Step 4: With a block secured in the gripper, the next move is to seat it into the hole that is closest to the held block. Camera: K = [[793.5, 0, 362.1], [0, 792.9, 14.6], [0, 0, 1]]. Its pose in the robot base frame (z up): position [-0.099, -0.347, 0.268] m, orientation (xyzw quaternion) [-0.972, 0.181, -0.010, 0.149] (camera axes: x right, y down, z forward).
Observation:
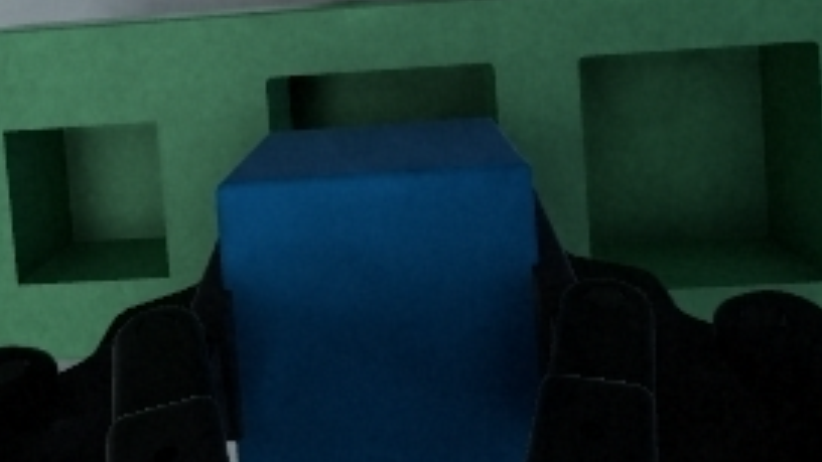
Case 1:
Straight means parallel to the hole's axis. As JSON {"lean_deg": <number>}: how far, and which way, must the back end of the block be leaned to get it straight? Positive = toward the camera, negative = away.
{"lean_deg": -2}

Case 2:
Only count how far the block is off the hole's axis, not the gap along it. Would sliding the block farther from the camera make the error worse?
Yes

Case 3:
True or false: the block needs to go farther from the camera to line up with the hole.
False

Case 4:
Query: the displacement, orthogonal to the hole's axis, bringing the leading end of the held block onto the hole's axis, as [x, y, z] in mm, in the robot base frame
[3.5, 9.5, 3.6]

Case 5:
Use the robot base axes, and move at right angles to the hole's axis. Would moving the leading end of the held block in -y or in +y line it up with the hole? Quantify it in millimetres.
+y, 9.5 mm

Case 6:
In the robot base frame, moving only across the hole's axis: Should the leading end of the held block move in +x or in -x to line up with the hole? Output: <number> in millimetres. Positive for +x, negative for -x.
3.5

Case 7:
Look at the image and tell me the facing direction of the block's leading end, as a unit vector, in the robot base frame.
[0.12, 0.29, -0.95]
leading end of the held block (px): [387, 240]
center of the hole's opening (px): [387, 187]
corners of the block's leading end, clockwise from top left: [265, 131], [492, 115], [510, 349], [284, 362]

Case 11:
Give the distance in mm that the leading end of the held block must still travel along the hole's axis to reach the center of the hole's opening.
Can't tell exactly when looking along the axis: about 0 to 10 mm. A look from the side would settle it.
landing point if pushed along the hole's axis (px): [388, 235]
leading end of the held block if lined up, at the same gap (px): [386, 190]
